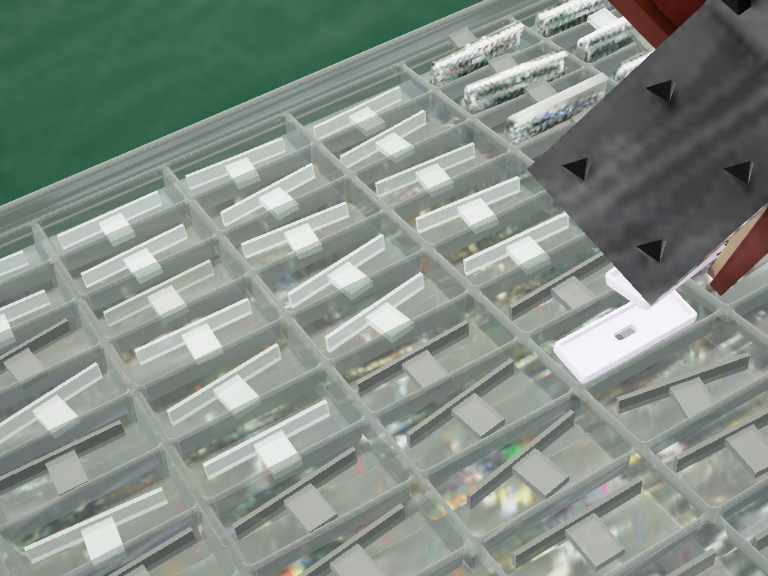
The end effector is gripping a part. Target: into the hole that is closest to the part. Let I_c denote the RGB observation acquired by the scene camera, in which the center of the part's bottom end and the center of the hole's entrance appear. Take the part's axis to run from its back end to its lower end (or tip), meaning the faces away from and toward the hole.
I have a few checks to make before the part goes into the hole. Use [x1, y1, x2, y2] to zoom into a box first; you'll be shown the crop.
[368, 110, 768, 510]
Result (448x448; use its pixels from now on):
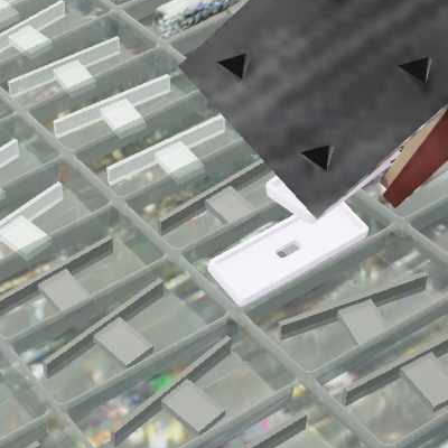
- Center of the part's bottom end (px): [356, 159]
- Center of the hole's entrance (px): [355, 296]
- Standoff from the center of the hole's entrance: 36.5 mm
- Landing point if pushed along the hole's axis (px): [357, 297]
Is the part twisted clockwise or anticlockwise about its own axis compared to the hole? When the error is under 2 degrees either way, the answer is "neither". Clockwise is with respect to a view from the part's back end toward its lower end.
Anticlockwise
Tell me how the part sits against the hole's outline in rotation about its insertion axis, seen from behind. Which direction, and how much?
Counterclockwise, 7 degrees
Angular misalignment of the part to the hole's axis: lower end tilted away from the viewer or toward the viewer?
Away
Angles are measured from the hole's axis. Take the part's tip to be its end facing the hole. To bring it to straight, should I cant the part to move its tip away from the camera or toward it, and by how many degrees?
Tip toward the camera, 6°
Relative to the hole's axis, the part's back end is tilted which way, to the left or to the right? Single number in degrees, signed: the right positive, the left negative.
-1
